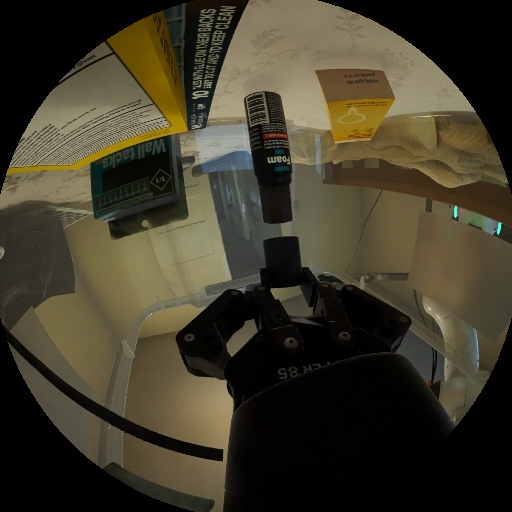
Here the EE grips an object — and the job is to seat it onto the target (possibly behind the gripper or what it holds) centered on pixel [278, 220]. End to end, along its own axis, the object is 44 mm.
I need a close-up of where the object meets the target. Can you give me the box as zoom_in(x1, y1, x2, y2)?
zoom_in(230, 190, 340, 300)
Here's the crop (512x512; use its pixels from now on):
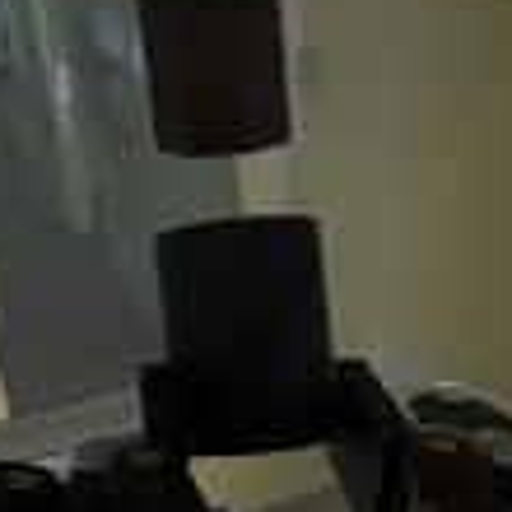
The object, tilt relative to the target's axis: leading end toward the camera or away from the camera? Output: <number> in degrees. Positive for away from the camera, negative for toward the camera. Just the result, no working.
+28
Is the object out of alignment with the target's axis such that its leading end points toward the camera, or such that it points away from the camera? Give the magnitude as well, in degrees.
Away, 28°
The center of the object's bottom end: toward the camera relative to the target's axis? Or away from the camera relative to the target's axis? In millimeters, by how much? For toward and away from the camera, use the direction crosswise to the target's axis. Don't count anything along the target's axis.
Can't tell exactly from this view: probably between 20.0 mm toward and 2.0 mm toward. A closer look or another angle would help.
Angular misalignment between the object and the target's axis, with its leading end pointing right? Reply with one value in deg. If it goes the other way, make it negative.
-1
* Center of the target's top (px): (226, 140)
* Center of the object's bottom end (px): (235, 231)
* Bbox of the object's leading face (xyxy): [151, 214, 319, 245]
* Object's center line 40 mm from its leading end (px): (255, 427)
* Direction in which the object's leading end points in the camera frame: [-0.10, -0.99, 0.07]
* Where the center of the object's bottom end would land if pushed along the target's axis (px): (227, 147)
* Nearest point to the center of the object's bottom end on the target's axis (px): (234, 221)
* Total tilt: 28°
